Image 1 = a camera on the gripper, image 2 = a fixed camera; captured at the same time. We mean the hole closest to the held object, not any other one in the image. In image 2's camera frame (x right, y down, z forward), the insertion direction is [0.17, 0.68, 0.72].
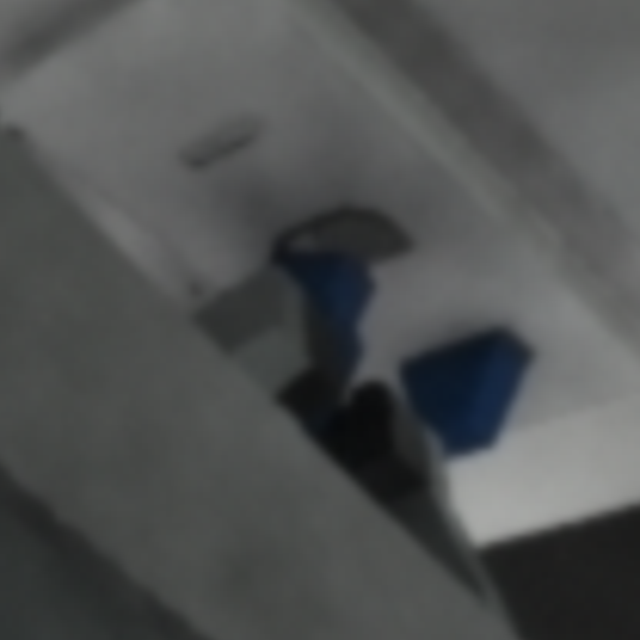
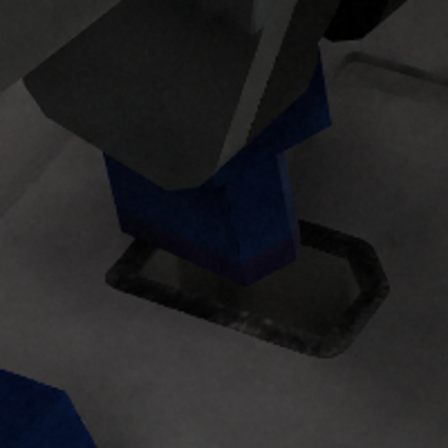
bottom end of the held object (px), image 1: [319, 266]
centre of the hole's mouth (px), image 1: [336, 246]
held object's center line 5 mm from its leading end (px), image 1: [308, 290]
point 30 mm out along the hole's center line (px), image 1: [313, 405]
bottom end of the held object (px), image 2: [218, 239]
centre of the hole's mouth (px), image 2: [256, 270]
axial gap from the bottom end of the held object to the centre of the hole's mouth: 3 mm
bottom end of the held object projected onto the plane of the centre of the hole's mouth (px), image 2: [221, 262]
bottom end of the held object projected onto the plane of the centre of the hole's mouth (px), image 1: [321, 254]
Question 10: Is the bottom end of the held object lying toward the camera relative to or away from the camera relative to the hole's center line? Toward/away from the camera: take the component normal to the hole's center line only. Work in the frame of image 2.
away
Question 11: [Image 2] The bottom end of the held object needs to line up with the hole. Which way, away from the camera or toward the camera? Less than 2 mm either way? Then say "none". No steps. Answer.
none
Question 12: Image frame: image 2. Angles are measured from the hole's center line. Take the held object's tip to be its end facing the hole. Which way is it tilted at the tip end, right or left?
right
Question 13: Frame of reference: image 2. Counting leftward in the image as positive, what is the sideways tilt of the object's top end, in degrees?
4°
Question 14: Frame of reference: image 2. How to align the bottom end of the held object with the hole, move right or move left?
right
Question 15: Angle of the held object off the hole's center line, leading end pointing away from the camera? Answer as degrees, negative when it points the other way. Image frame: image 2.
-14
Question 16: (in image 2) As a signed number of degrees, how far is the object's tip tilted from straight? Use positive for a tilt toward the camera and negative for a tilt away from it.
+14°
